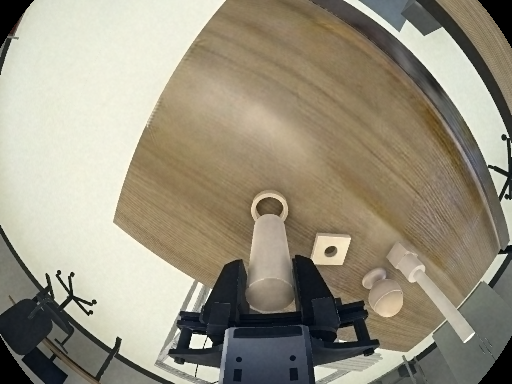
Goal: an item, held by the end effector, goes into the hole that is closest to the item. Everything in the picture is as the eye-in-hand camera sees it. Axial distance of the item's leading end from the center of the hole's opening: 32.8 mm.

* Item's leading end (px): (269, 227)
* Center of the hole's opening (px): (269, 211)
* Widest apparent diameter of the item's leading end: 30 px
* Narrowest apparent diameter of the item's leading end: 27 px
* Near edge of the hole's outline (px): (269, 197)
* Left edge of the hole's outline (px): (254, 211)
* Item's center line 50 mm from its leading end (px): (270, 257)
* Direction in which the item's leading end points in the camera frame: [0.05, -0.28, 0.96]
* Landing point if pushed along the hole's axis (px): (269, 214)
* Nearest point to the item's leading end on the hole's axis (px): (269, 224)

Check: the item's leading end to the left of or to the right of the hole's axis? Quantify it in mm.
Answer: Left, 0.1 mm

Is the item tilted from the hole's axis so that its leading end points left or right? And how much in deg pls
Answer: Left, 1.0 degrees

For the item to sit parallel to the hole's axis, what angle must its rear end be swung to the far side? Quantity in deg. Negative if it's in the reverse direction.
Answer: -0.3

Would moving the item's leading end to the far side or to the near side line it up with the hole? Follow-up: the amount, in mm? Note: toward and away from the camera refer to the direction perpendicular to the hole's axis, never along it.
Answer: Near side, 4.0 mm

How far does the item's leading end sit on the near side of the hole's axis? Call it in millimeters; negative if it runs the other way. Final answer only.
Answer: -4.0
